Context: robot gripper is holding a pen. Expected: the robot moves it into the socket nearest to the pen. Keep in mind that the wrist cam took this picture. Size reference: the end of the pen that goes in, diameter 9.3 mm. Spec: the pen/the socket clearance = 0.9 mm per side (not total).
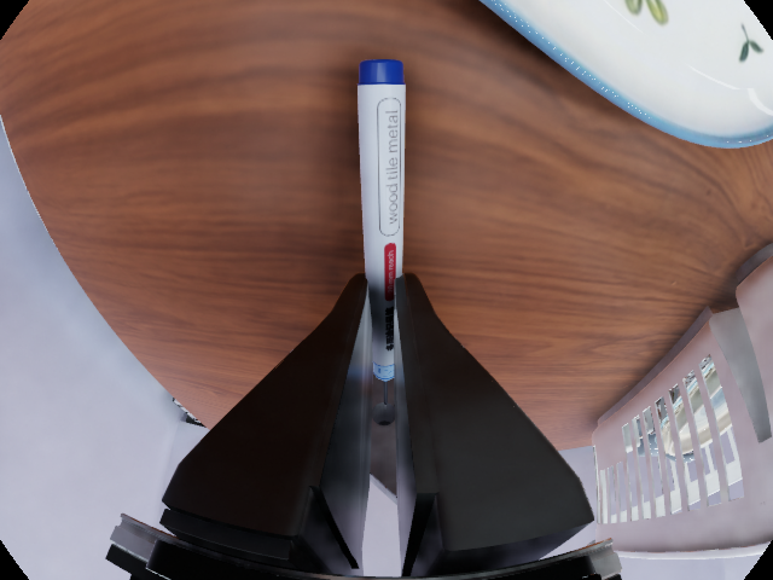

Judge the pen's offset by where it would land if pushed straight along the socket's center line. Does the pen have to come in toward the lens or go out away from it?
in
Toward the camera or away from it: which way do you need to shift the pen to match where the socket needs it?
Toward
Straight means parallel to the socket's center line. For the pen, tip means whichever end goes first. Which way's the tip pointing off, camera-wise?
Toward the camera.
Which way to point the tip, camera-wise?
Away from the camera.
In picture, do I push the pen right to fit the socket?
No
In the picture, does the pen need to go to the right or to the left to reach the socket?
It needs to go to the left.
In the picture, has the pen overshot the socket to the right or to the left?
It has overshot to the right.
